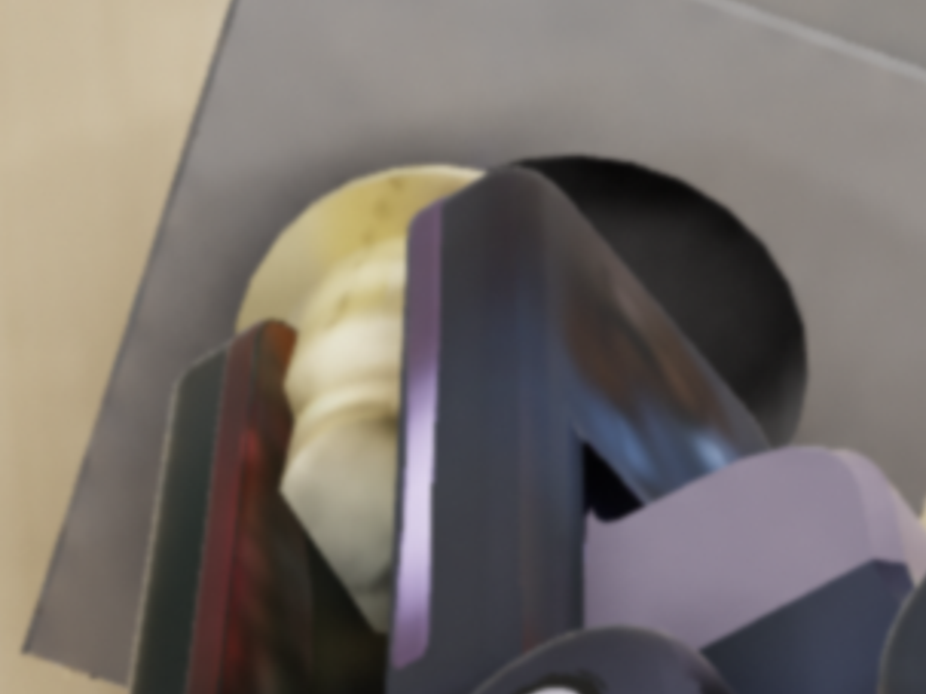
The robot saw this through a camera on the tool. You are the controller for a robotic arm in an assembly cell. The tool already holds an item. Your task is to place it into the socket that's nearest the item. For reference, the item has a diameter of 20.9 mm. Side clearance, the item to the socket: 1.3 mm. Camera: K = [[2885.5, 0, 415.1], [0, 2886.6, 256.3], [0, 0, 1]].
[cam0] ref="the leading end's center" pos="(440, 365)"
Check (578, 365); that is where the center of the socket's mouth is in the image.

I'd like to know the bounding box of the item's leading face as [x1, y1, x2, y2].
[239, 166, 646, 557]
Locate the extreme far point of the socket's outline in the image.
(536, 557)
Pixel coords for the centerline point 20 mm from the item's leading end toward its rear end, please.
(367, 506)
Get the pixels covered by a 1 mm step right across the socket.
19.3
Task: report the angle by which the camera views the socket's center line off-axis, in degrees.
27.2°
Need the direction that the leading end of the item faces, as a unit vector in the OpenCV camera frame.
[0.17, -0.27, 0.95]
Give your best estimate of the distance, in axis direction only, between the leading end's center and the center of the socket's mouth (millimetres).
3.3 mm
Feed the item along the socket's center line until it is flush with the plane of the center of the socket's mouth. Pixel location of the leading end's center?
(448, 337)
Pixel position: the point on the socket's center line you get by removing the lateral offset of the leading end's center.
(573, 395)
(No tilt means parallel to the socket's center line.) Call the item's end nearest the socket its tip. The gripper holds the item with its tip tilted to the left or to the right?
The tip is tilted to the right.
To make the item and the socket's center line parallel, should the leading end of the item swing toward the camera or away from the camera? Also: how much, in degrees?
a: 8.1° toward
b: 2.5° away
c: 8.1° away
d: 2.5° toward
a
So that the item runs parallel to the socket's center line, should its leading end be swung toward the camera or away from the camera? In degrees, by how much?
toward, 8.1°
